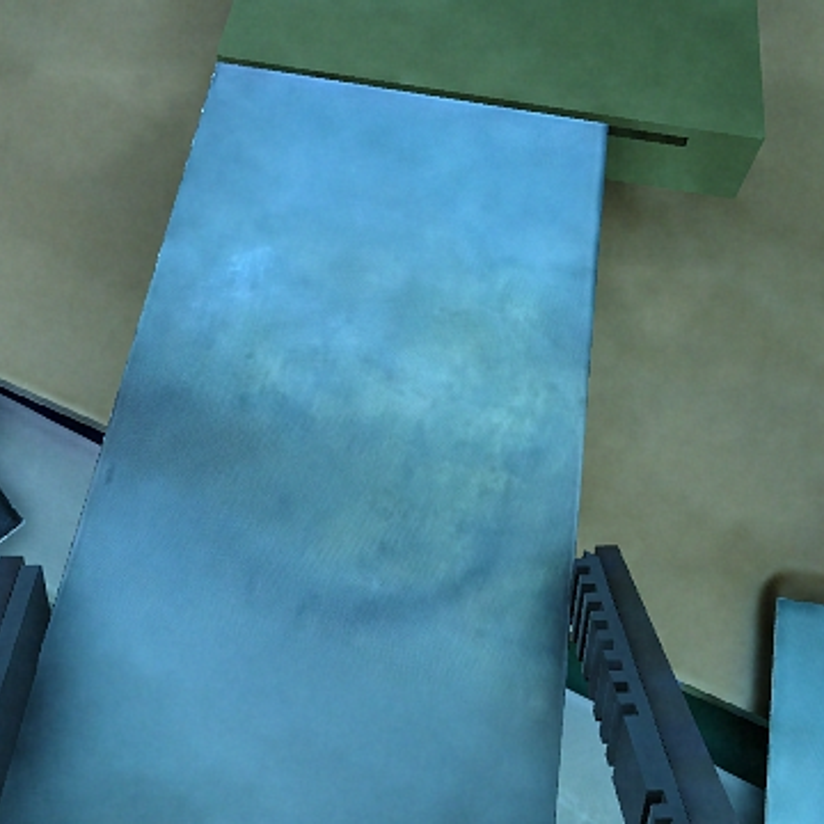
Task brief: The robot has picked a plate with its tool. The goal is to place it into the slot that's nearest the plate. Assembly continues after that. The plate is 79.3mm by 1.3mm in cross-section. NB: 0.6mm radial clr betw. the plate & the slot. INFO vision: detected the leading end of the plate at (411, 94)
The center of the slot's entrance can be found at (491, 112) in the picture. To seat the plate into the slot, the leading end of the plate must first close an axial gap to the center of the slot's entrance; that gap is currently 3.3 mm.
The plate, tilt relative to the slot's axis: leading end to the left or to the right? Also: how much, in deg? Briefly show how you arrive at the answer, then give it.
Leading end at (411, 94)
50 mm back along its center line: (373, 300)
If it were straight, that would be at (376, 287)
The difference has a component of 2.7 px to the left
At about 5.6 px/mm, that's 2.7 / 5.6 = 0.5 mm
Its back end leans asin(0.5 / 50) = 1° that way, so its leading end points to the right
=> Right, 1°
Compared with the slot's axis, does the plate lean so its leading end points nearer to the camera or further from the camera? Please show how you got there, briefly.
Leading end at (411, 94)
50 mm back along its center line: (373, 300)
If it were straight, that would be at (376, 287)
The difference has a component of 13.4 px further from the camera
At about 3.49 px/mm, that's 13.4 / 3.49 = 3.8 mm
Its back end leans asin(3.8 / 50) = 4° that way, so its leading end points nearer to the camera
=> Nearer
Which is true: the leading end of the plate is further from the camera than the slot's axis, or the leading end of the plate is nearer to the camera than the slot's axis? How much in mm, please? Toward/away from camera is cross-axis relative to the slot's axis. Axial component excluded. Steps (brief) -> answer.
Leading end at (411, 94), slot at (491, 112)
Gap along the axis ≈ 3.3 mm
Pushed straight in, it lands at (413, 83)
Its miss has a component of 18.3 px nearer to the camera
Scale that way ≈ 3.81 px/mm
Offset = 18.3 / 3.81 = 4.8 mm
=> Nearer, 4.8 mm
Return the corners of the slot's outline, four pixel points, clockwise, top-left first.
(298, 78), (688, 137), (684, 146), (297, 87)
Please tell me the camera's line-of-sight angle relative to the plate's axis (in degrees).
46°
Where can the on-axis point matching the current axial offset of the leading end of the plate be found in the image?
(490, 123)
